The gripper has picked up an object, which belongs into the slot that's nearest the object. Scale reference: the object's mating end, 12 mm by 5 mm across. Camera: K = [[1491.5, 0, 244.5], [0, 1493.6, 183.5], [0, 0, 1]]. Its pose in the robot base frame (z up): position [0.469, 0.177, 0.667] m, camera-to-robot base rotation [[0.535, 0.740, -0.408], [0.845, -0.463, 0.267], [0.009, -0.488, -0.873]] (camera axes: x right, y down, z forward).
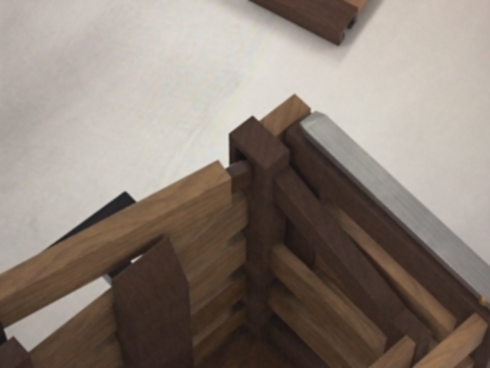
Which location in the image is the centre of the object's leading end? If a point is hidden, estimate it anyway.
(249, 170)
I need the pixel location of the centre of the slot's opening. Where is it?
(240, 162)
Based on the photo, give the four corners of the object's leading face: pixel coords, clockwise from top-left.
(246, 158), (252, 167), (252, 182), (246, 173)
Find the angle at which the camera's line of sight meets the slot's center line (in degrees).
70.3
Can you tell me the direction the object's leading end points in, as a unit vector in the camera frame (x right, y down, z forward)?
[0.85, -0.45, 0.26]
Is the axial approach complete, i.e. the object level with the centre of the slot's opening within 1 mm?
Yes
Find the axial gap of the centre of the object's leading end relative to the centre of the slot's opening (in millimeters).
0.7
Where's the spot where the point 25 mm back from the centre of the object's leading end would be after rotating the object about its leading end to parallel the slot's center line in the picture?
(197, 211)
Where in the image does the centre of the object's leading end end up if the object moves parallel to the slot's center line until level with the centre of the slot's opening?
(250, 169)
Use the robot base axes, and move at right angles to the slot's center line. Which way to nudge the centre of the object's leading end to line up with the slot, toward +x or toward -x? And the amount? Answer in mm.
5.3 mm -x
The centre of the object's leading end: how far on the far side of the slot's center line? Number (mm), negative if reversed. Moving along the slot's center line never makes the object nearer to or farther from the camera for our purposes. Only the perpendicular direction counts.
-4.0
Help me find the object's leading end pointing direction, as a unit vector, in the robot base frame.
[0.01, 1.00, 0.00]
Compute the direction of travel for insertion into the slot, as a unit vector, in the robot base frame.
[-0.17, 0.99, 0.00]
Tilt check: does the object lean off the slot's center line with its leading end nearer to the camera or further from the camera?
Nearer
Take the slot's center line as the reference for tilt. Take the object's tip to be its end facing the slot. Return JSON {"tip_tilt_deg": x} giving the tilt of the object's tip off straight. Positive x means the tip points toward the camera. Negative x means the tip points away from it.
{"tip_tilt_deg": 4.3}
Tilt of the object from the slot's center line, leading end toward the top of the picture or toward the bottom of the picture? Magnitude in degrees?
9.8° down
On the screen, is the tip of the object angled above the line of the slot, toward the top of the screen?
No
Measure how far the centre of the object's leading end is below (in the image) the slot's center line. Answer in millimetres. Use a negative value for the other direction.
4.1
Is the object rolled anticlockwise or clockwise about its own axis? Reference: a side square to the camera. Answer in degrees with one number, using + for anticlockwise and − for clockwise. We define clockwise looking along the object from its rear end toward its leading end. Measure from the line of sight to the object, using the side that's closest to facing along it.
25.7
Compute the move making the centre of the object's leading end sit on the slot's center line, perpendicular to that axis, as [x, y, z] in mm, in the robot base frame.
[-5.3, -0.9, -2.1]
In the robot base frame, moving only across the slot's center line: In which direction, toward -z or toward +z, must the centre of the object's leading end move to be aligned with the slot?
-z
